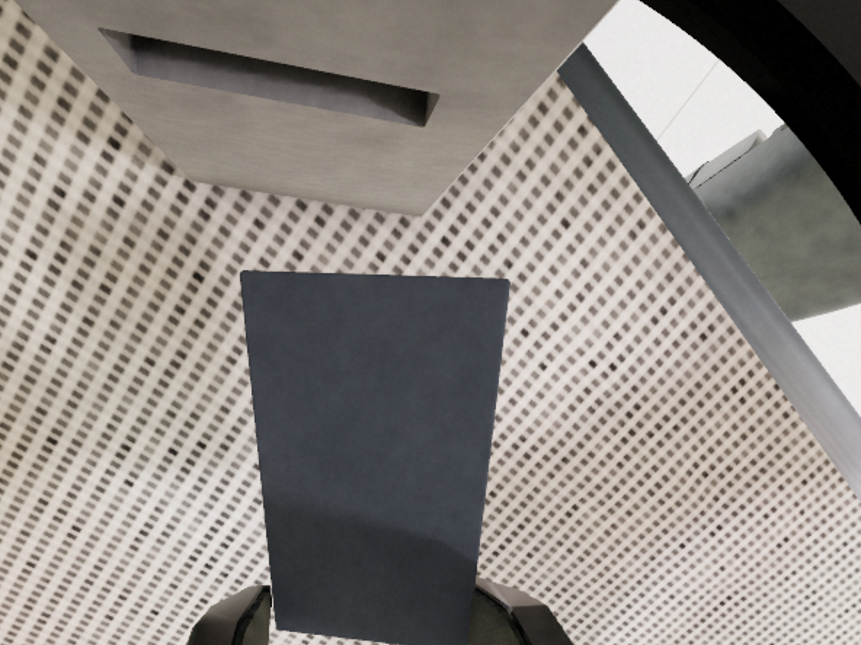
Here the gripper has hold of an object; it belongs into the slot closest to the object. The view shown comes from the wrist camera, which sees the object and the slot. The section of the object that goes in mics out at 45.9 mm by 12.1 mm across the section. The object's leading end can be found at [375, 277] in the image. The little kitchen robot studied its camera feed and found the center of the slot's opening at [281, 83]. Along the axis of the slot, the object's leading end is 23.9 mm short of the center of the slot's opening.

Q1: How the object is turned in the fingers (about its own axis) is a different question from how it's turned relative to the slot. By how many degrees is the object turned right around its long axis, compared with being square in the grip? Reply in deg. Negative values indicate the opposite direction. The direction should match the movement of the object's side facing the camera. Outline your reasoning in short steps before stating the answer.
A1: Across its leading end, its midline runs from [251, 273] to [507, 281]
Square in the fingers, that would run from [243, 270] to [501, 283]
So it's rolled about 13° left
Answer: -13
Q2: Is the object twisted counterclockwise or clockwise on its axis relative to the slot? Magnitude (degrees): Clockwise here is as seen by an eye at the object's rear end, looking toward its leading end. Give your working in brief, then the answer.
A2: Across its leading end, its midline runs from [251, 273] to [507, 281]
Matched to the slot, that would run from [243, 270] to [500, 283]
So it's rolled about 14° counterclockwise
Answer: counterclockwise, 14 degrees
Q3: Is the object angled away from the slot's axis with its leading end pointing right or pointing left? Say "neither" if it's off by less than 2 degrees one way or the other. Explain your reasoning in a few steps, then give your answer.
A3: Leading end at [375, 277]
50 mm back along its center line: [368, 535]
If it were straight, that would be at [352, 534]
The difference has a component of 16.0 px right
At about 4.49 px/mm, that's 16.0 / 4.49 = 3.6 mm
Its rear end leans asin(3.6 / 50) = 4° that way, so its leading end points left
Answer: left
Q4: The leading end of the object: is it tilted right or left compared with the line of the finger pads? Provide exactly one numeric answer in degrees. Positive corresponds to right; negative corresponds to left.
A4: 0
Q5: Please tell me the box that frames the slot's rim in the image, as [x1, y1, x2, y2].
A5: [96, 26, 441, 127]
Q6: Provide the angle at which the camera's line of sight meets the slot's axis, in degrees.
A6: 72 degrees
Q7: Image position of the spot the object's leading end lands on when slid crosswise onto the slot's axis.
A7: [279, 264]
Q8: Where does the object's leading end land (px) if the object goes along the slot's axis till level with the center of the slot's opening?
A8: [391, 101]
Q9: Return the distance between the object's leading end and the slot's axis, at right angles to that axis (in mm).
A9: 16.9 mm
